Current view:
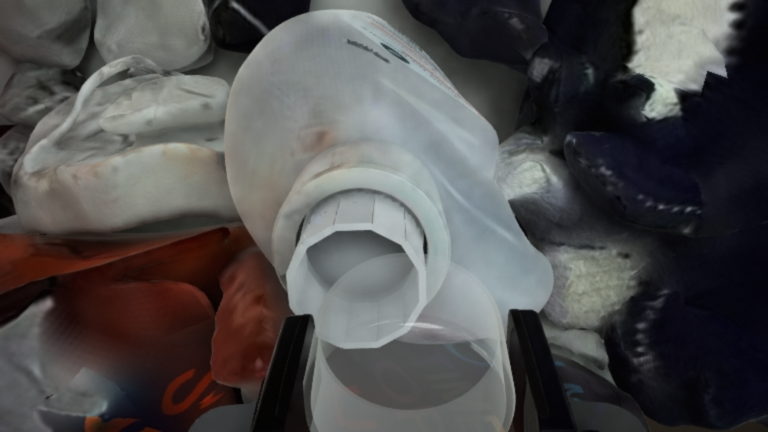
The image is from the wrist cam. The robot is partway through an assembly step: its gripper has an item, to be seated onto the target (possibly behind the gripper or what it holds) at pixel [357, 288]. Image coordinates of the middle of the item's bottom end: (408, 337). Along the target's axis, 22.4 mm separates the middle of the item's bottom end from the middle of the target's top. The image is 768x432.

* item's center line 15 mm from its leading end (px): (408, 376)
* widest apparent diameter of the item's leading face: 187 px
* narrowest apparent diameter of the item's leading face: 159 px
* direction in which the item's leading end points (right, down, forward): [0.04, -0.38, 0.93]
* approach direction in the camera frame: [0.01, -0.34, 0.94]
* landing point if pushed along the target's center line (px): (406, 294)
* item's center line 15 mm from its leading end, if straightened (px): (410, 374)
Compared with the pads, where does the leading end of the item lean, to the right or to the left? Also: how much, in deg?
0°
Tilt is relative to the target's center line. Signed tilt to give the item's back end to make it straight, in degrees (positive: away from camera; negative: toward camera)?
-2°
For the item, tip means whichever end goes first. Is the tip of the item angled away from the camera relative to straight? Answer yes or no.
no
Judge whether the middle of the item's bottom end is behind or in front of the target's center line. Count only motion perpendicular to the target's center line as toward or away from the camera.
behind
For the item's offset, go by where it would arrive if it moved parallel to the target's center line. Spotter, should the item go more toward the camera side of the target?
Yes
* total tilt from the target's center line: 3°
